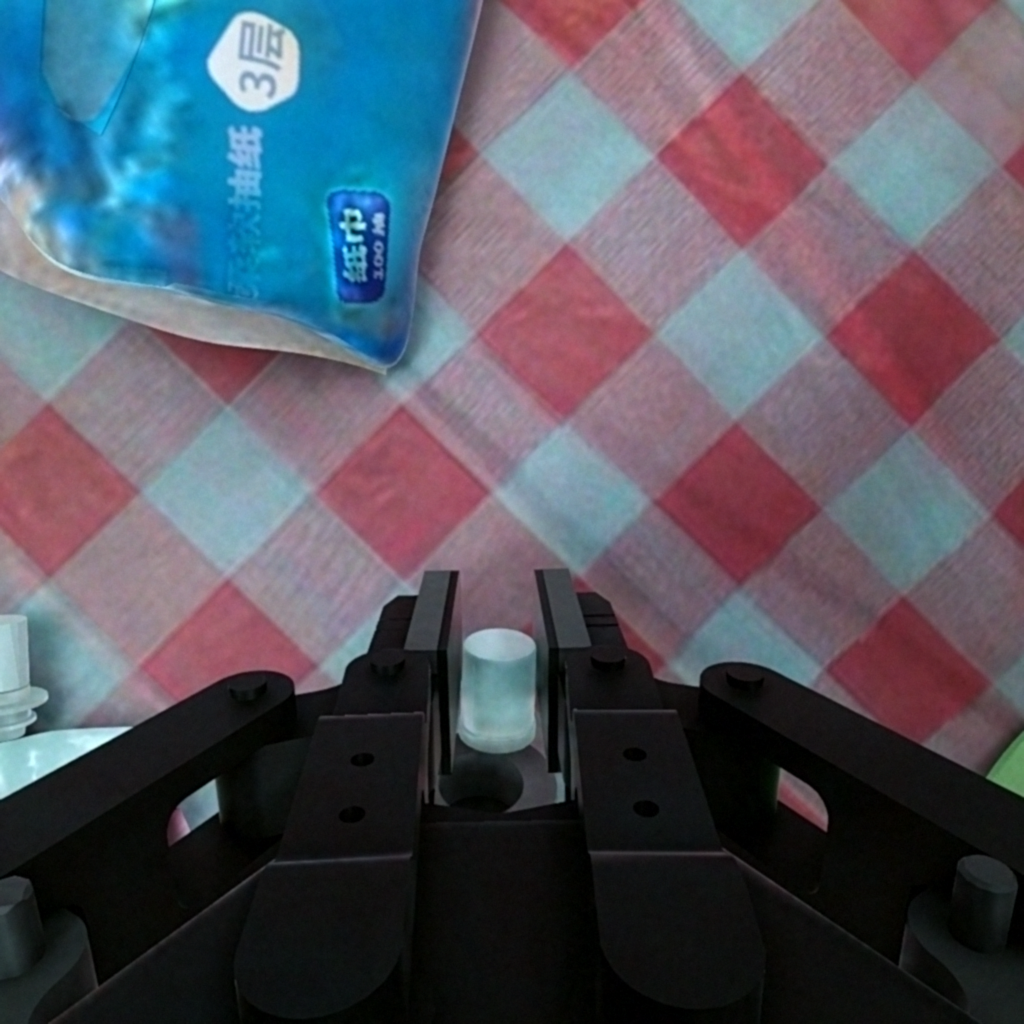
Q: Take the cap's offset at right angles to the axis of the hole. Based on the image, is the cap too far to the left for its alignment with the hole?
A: No
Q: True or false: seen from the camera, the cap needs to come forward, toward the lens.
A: True
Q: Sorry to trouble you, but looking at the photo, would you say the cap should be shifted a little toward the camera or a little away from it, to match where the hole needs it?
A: toward
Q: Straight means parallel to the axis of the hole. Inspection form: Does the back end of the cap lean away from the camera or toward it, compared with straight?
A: The back end leans 9° away from the camera.
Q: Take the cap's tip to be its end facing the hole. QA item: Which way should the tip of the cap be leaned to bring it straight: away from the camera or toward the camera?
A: The tip should be leaned 9° away from the camera.
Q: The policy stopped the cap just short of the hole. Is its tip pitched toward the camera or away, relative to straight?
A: Its tip is pitched toward the camera.
